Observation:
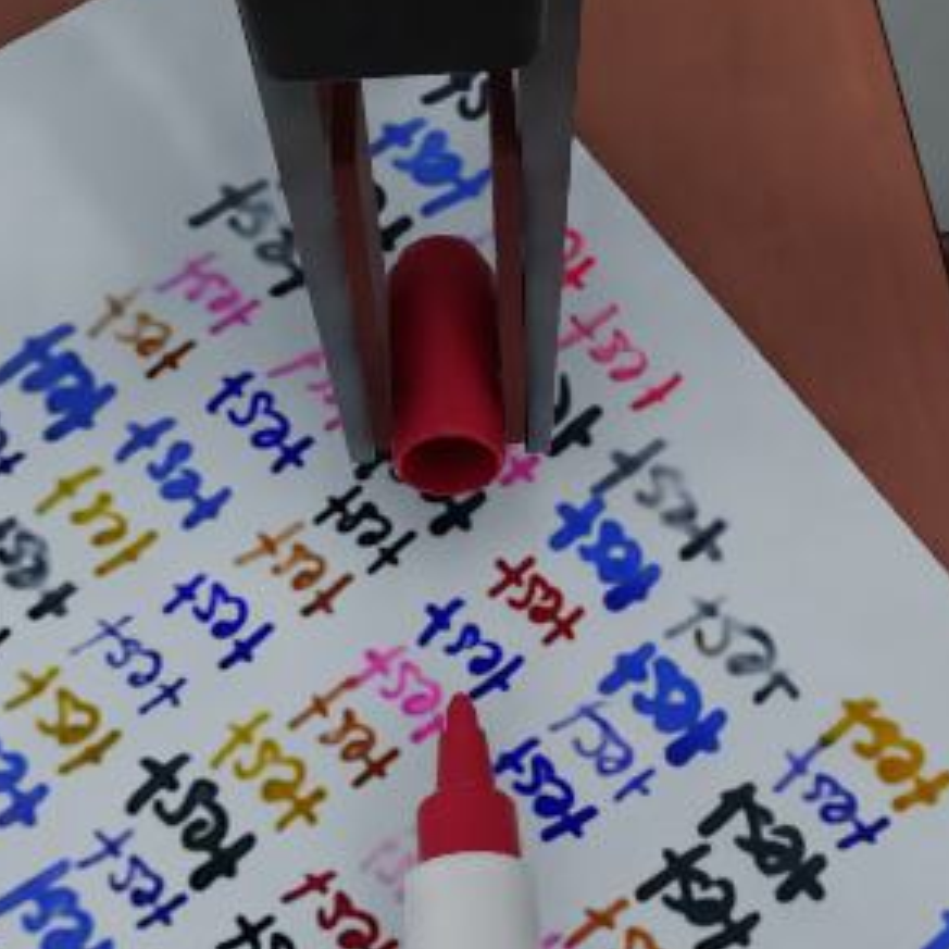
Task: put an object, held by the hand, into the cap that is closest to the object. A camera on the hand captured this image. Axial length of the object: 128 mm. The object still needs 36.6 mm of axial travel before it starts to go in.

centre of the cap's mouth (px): (449, 465)
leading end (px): (459, 691)
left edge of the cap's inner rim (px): (400, 467)
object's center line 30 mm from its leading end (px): (472, 901)
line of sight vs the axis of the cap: 57.1°
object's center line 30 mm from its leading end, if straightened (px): (469, 911)
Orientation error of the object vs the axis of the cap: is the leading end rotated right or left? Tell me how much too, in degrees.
left, 0.6°
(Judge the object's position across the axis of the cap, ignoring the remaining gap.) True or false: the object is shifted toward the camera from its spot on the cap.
True
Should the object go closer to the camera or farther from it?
Farther
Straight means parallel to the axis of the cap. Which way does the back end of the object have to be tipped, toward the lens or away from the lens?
Away from the lens
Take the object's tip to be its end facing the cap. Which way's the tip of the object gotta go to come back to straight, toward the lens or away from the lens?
Toward
